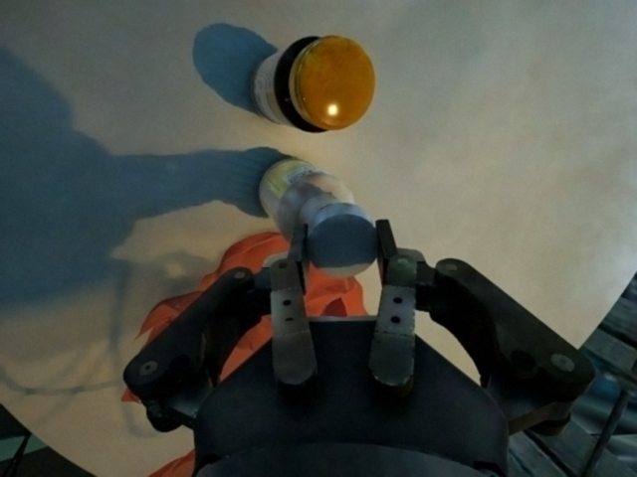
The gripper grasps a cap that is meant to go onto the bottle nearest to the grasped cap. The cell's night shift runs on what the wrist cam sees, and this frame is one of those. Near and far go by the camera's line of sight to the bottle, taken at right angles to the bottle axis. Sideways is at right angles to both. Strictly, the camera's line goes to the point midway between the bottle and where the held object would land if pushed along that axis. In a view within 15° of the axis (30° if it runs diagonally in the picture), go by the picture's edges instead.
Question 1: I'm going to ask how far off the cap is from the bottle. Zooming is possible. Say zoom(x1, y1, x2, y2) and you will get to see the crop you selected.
zoom(280, 190, 390, 300)
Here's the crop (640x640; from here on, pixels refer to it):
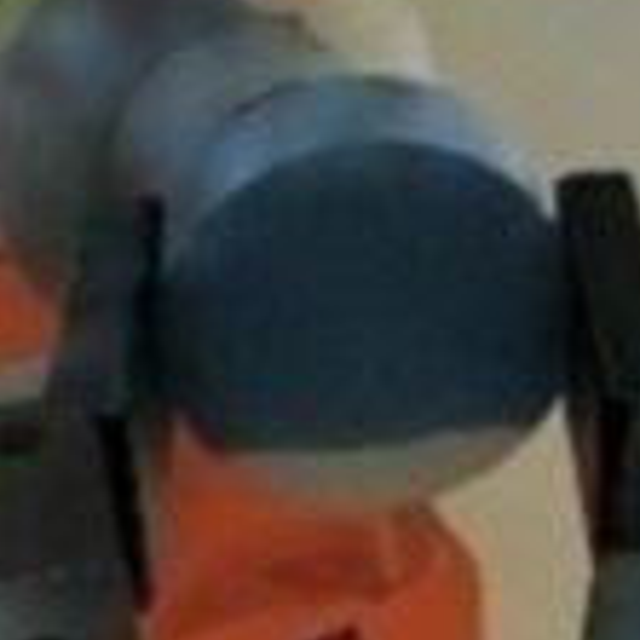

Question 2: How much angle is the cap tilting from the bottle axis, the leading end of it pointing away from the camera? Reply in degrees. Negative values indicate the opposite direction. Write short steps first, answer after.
Leading end at (353, 259)
10 mm back along its center line: (364, 307)
If it were straight, that would be at (397, 297)
The difference has a component of 15.0 px towards the camera
At about 8.66 px/mm, that's 15.0 / 8.66 = 1.7 mm
Its back end leans asin(1.7 / 10) = 10° that way, so its leading end points away from the camera
Final answer: 10

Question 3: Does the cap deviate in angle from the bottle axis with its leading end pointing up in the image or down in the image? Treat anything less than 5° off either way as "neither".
Up

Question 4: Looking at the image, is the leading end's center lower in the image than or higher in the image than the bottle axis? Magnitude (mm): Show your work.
Leading end at (353, 259), bottle at (310, 219)
Gap along the axis ≈ 11.2 mm
Pushed straight on, it lands at (309, 220)
Its miss has a component of 1.5 px down in the image
Scale that way ≈ 9.54 px/mm
Offset = 1.5 / 9.54 = 0.2 mm
Final answer: Lower, 0.2 mm

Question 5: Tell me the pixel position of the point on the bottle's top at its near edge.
(210, 132)

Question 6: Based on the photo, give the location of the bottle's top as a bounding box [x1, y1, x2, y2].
[172, 77, 442, 353]

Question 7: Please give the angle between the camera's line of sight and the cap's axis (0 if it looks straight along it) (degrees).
28°
